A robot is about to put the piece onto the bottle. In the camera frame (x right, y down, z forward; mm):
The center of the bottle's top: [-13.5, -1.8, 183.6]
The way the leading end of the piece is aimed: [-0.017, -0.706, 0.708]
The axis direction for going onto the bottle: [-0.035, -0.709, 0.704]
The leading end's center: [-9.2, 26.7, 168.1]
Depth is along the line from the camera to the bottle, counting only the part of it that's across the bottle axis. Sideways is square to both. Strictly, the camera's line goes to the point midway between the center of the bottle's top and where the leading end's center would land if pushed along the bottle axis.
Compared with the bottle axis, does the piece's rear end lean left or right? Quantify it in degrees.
left, 1.0°

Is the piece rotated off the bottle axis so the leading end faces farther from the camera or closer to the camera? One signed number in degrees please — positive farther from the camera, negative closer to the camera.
0.2

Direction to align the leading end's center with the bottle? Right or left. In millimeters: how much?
left, 3.6 mm

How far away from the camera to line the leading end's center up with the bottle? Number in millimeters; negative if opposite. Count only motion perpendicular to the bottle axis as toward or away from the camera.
-8.9
